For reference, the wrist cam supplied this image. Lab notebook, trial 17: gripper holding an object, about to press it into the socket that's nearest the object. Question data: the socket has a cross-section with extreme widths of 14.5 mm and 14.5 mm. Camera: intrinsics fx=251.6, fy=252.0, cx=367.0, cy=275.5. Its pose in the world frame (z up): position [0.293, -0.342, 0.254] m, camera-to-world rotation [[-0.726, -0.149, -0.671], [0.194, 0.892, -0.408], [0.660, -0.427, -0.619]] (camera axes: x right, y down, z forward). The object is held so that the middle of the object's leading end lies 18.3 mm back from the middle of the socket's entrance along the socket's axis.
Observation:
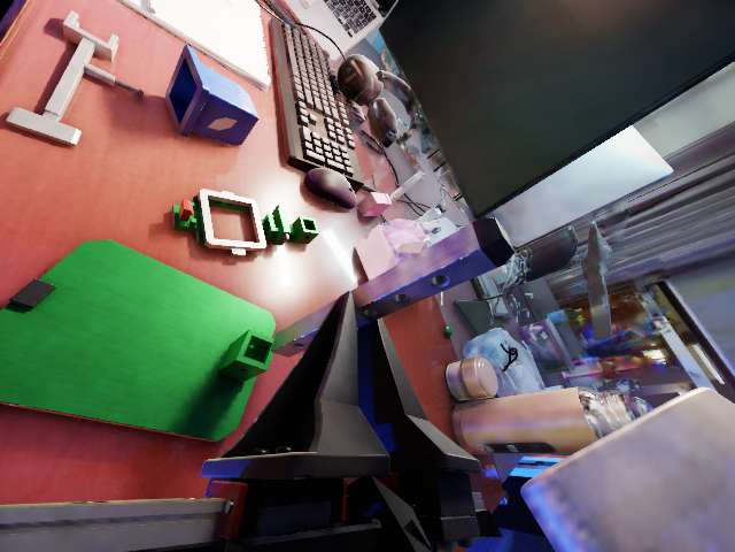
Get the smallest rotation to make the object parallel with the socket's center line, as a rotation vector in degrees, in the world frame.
[0, 4, 0]
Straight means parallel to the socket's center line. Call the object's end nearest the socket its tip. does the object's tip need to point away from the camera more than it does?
yes
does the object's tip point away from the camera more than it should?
no
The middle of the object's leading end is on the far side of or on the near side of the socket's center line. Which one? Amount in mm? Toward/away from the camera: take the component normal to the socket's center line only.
6.5 mm to the far side
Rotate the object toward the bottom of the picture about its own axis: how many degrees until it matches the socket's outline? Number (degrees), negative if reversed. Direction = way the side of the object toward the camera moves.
-4
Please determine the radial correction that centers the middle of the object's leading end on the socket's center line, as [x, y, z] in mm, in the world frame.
[8.6, -2.3, 0.0]
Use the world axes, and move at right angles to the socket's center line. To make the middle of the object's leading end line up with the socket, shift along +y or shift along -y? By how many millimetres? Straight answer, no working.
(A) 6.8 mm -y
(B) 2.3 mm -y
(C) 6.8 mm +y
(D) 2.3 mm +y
B
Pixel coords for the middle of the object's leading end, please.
(280, 346)
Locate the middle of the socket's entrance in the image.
(258, 349)
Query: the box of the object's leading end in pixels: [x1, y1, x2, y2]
[269, 334, 290, 357]
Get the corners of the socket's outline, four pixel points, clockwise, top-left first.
(252, 336), (271, 343), (264, 363), (243, 356)
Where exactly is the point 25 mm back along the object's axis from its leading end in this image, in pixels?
(300, 336)
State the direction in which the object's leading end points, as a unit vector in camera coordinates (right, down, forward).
[-0.71, 0.41, 0.57]
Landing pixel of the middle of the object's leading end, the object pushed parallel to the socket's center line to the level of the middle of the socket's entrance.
(269, 352)
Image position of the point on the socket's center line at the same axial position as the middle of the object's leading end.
(268, 343)
